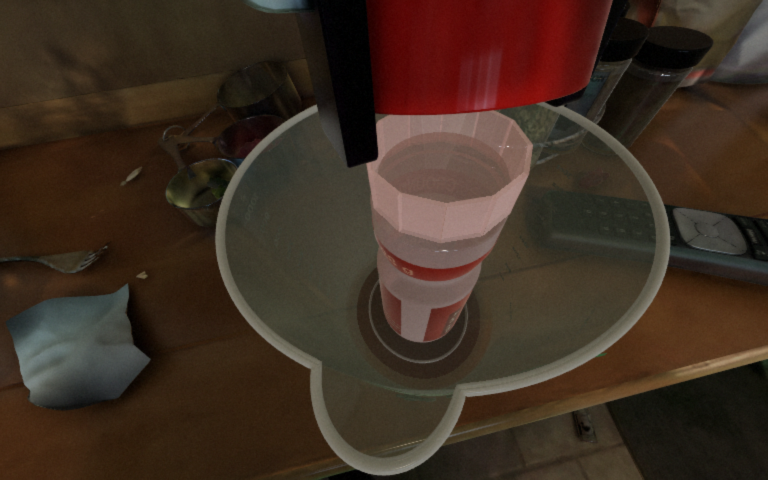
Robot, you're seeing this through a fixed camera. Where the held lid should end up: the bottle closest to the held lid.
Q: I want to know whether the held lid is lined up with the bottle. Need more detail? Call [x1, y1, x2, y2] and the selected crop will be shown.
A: [280, 0, 610, 330]
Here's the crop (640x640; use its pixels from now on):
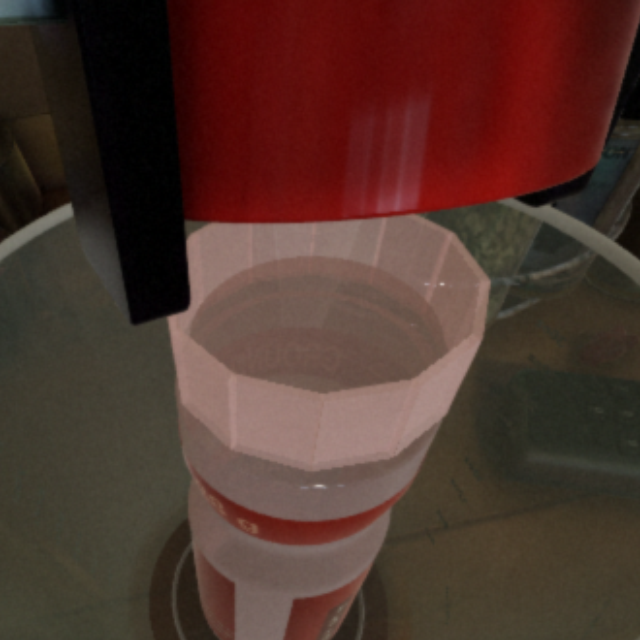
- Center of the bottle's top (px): [320, 278]
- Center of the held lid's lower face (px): [338, 170]
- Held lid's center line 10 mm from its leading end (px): [342, 72]
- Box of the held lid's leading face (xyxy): [125, 135, 599, 229]
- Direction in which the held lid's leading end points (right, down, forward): [0.11, 0.80, 0.60]
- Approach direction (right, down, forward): [0.07, 0.57, 0.82]
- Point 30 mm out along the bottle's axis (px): [354, 30]
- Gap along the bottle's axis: 15.8 mm
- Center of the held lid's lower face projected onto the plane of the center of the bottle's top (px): [323, 278]
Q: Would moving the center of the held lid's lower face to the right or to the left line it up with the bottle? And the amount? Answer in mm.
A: 0.4 mm left
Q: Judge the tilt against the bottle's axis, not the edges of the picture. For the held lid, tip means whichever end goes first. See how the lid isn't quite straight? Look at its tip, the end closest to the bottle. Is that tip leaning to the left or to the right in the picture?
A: Right
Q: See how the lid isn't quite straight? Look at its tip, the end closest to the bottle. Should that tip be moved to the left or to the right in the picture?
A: Left
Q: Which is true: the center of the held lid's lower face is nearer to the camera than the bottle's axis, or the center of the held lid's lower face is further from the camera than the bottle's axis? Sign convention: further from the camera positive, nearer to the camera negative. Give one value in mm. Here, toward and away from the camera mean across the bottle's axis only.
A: 0.2
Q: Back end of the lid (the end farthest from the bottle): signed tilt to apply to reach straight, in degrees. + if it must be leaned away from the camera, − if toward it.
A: -17.6°
